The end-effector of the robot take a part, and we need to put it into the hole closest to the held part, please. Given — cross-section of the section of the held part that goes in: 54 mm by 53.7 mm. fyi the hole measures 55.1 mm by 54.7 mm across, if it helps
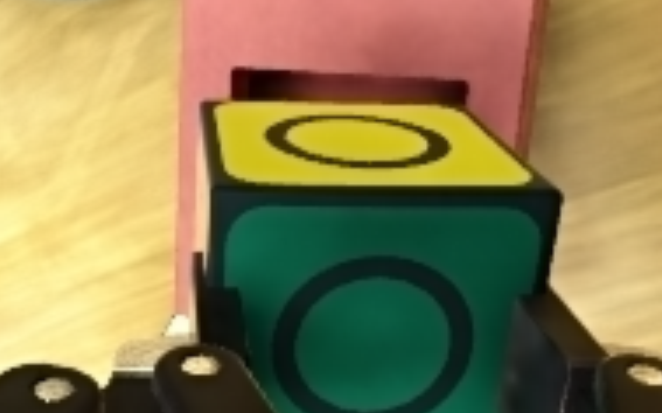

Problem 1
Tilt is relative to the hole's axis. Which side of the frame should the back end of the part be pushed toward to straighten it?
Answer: Left

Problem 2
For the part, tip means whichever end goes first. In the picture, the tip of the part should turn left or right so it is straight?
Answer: right

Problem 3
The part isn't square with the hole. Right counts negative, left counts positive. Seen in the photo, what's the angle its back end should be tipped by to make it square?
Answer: 17°

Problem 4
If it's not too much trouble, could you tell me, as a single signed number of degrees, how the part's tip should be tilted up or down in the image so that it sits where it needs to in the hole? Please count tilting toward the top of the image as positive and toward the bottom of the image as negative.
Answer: -6°
